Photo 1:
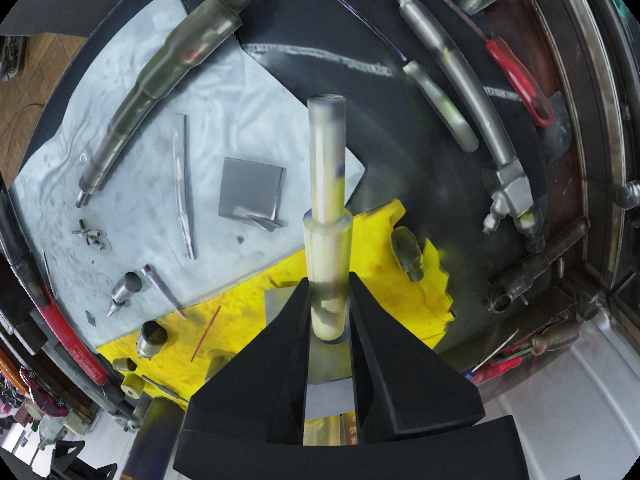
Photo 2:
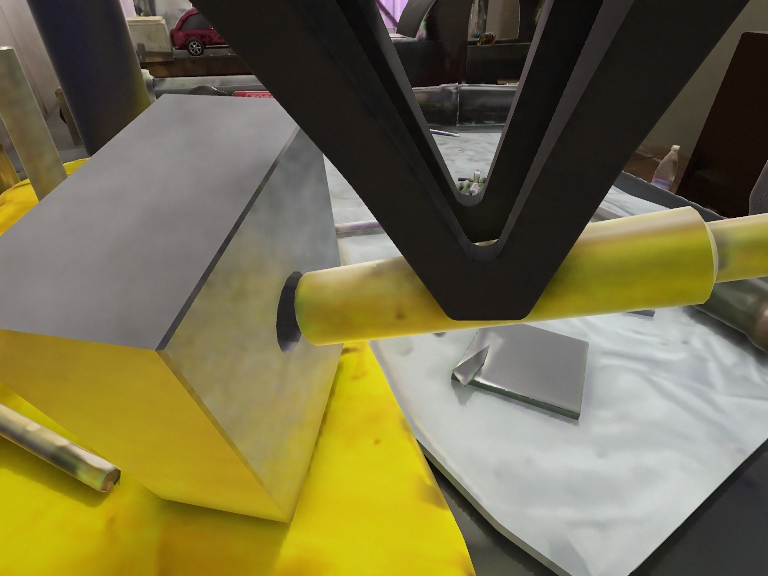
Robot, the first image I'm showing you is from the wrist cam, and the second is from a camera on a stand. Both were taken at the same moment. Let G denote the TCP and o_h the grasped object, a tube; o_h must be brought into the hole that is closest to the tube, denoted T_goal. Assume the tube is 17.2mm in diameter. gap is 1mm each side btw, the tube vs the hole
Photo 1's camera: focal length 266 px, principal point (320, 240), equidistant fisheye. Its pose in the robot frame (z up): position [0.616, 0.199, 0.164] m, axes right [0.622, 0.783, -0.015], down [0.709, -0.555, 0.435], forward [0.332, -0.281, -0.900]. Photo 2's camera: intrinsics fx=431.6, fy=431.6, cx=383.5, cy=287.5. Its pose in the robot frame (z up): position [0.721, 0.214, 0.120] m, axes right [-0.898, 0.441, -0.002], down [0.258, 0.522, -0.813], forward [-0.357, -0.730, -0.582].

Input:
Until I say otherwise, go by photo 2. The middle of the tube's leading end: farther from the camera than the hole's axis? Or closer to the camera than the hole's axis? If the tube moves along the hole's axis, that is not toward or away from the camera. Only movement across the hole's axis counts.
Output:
Farther

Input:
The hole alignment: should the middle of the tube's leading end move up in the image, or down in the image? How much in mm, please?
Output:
Down, 1.3 mm

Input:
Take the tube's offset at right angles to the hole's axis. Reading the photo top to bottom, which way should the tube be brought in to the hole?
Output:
Toward the bottom

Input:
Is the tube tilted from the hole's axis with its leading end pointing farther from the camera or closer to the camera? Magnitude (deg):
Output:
Farther, 12°

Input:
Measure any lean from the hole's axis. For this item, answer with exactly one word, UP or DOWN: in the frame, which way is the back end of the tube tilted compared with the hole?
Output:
UP

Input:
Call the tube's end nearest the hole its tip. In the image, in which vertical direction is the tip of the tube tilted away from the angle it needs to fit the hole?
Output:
Down
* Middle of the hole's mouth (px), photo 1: (332, 332)
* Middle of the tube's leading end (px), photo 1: (328, 327)
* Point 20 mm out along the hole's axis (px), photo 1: (332, 305)
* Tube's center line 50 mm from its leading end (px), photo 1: (328, 269)
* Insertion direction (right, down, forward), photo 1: [0.03, 0.90, 0.43]
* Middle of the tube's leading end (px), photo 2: (312, 308)
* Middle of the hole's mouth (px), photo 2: (293, 312)
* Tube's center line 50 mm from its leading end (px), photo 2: (535, 277)
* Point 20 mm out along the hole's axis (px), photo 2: (377, 322)
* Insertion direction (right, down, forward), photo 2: [-0.98, -0.10, 0.15]
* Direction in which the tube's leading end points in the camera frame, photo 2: [-0.93, 0.14, 0.33]
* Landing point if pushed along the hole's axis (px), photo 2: (296, 306)
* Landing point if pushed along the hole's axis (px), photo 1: (328, 332)
